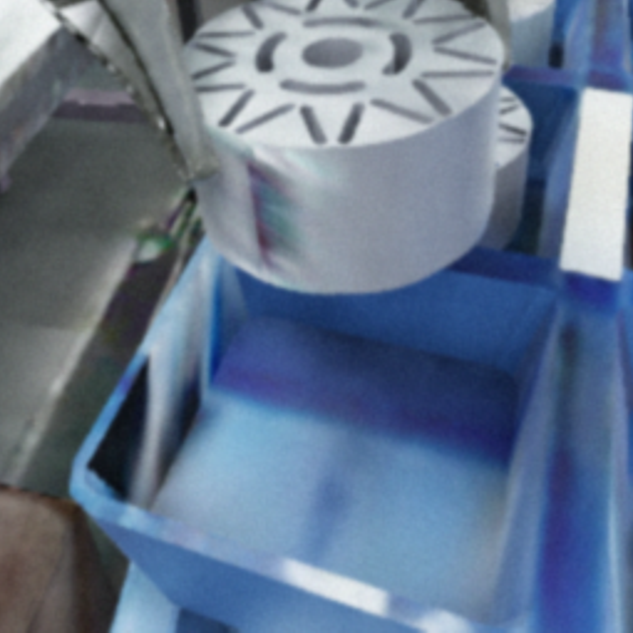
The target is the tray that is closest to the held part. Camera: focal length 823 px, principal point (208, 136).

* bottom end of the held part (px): (341, 189)
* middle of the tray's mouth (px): (335, 382)
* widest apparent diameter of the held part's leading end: 295 px
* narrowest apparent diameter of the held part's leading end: 184 px
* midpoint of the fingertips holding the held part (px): (355, 126)
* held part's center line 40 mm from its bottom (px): (332, 55)
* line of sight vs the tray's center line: 38°
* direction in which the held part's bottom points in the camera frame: [0.14, 0.81, 0.56]
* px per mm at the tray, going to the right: 3.7
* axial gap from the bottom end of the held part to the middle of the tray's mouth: 49 mm
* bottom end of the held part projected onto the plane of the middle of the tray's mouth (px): (347, 319)
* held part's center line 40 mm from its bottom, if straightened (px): (335, 55)
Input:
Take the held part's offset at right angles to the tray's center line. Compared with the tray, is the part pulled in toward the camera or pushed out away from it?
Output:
Pushed out
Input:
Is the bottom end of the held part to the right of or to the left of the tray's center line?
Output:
right
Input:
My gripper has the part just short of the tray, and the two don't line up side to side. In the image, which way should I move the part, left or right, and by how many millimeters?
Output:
Left, 4 mm
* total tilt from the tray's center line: 1°
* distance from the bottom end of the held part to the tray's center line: 23 mm
